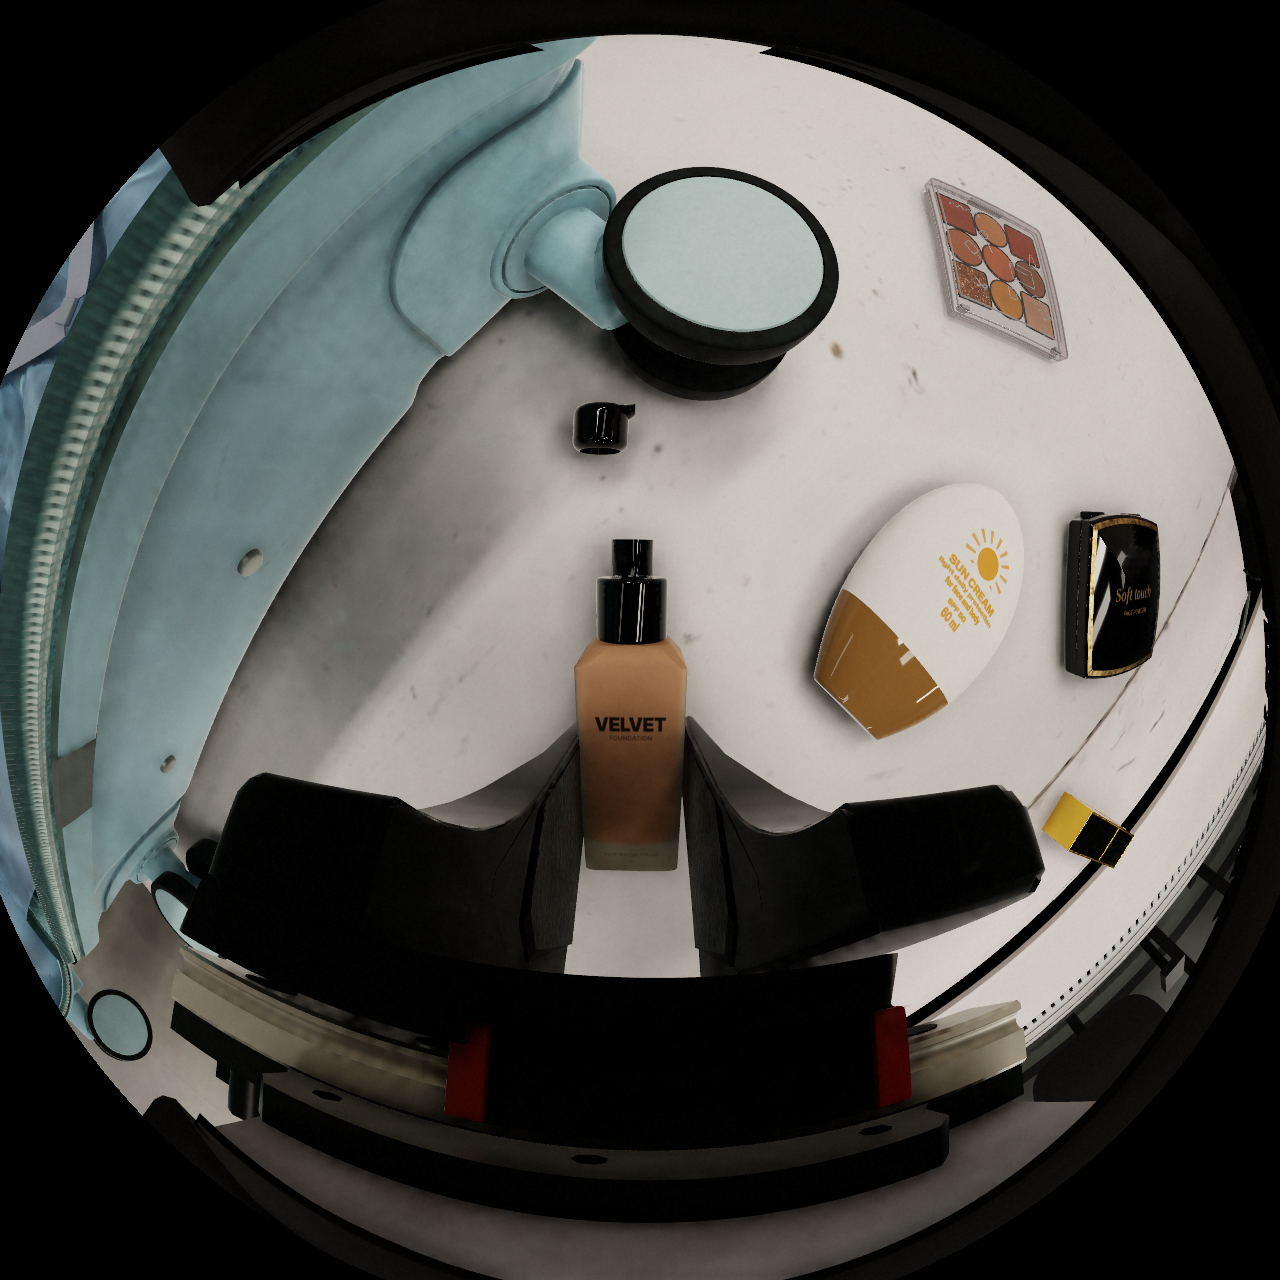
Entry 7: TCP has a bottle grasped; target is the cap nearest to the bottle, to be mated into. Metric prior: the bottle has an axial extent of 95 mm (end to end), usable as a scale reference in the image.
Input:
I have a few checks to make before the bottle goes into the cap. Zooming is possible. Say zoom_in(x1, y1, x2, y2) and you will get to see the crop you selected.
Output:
zoom_in(470, 390, 830, 750)
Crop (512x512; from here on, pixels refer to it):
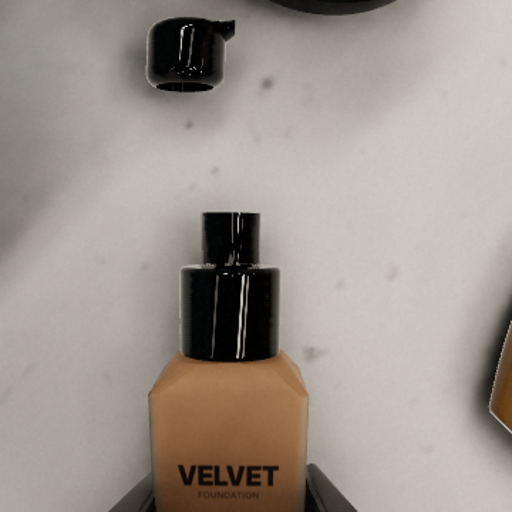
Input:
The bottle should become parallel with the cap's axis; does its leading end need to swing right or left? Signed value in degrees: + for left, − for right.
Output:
-1
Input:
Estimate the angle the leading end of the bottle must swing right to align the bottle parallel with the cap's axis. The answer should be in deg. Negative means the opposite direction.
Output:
1
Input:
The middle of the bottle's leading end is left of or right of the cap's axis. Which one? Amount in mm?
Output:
9.3 mm right
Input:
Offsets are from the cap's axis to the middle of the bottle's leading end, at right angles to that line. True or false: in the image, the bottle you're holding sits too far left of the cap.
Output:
False
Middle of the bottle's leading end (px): [230, 212]
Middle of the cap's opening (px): [184, 86]
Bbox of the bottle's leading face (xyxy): [200, 212, 261, 213]
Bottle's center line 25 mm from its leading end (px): [230, 344]
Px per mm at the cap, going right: 5.3
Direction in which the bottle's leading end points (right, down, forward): [0.00, -0.98, -0.19]
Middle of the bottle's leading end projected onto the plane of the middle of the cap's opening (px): [234, 86]
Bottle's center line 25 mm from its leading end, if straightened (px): [227, 343]
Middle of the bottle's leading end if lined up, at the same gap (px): [181, 211]
